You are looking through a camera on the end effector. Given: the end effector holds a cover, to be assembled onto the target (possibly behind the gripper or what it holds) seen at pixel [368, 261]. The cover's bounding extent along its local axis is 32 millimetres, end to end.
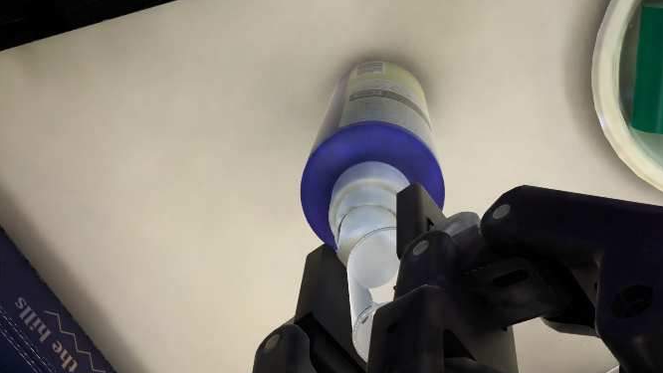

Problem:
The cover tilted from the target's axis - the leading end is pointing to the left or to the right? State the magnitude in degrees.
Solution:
1.2° right
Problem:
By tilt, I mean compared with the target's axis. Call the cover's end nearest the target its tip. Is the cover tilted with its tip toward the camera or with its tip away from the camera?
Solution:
It's tilted 3.7° with its tip toward the camera.
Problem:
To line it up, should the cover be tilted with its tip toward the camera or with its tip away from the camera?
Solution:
Tilt it 3.7° with its tip away from the camera.
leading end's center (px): [394, 268]
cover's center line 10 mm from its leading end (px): [394, 288]
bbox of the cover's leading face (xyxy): [347, 225, 443, 308]
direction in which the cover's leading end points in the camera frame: [0.03, -0.41, 0.91]
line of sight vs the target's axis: 26.0°
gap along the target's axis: 3.5 mm
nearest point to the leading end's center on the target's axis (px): [367, 266]
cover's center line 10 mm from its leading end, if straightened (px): [395, 285]
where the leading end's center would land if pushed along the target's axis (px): [394, 262]
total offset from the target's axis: 7.4 mm
